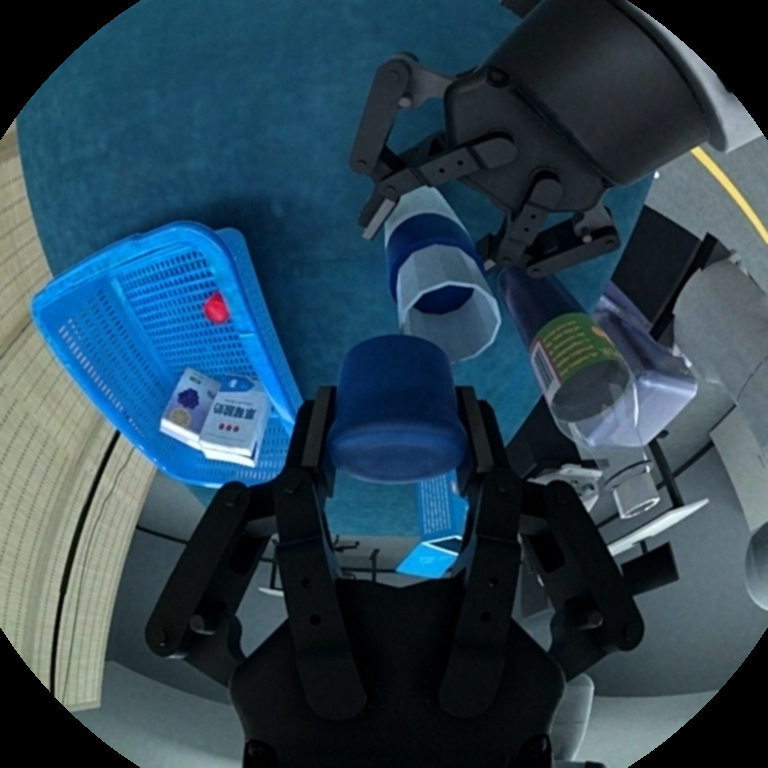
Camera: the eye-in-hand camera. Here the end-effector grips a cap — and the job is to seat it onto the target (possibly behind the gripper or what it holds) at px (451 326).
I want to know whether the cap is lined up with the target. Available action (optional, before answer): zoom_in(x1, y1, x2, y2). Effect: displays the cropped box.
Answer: zoom_in(340, 190, 640, 490)
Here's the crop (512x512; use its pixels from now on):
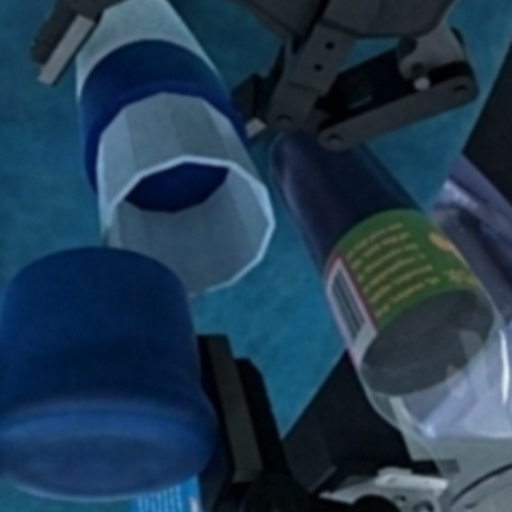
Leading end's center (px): (94, 315)
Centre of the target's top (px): (190, 233)
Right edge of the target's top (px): (275, 223)
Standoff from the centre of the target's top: 6 mm
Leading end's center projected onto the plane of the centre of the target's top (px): (94, 299)
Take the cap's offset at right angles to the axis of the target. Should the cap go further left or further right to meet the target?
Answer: right
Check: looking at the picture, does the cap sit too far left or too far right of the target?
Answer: Too far left
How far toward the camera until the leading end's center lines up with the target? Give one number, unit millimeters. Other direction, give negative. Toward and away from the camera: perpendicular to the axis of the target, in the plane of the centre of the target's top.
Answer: +16
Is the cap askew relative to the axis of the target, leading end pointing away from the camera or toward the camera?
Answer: Toward
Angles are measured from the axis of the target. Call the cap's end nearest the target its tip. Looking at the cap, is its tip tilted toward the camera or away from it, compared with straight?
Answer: toward
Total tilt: 6 degrees
